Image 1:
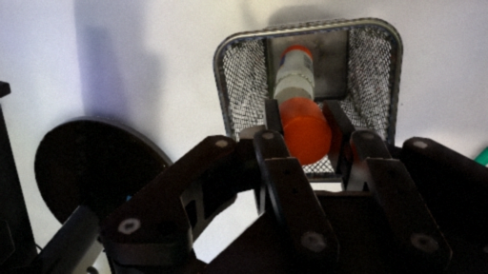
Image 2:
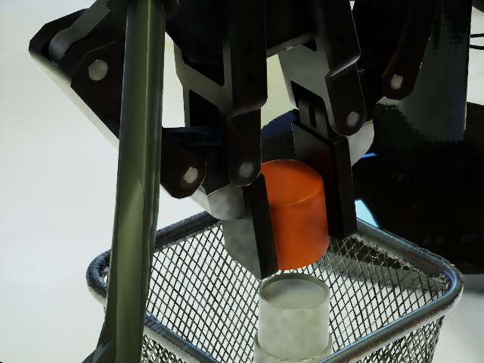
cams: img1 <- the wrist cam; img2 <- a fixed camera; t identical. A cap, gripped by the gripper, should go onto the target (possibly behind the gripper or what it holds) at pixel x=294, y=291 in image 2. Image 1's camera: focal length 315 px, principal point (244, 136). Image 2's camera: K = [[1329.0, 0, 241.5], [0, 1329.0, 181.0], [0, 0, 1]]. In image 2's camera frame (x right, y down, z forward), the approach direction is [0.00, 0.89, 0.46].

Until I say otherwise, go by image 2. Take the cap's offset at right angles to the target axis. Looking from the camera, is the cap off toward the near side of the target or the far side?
Near side

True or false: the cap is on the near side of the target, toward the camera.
True

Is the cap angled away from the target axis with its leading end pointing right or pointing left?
right

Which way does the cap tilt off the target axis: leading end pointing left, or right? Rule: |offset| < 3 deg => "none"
right

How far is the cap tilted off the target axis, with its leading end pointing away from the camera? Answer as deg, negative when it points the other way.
7

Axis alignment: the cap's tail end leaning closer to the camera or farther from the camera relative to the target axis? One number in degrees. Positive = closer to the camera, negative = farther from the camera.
7
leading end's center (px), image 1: (297, 120)
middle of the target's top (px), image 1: (293, 105)
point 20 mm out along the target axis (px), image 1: (291, 120)
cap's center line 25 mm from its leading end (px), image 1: (304, 142)
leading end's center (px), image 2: (287, 244)
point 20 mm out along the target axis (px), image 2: (295, 239)
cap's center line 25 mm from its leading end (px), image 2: (280, 182)
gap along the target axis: 18.6 mm
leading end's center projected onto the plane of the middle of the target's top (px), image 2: (286, 292)
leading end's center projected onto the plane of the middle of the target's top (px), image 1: (297, 107)

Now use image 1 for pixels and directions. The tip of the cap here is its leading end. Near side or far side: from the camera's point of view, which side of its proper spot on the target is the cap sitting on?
Far side

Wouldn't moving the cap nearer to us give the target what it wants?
Yes
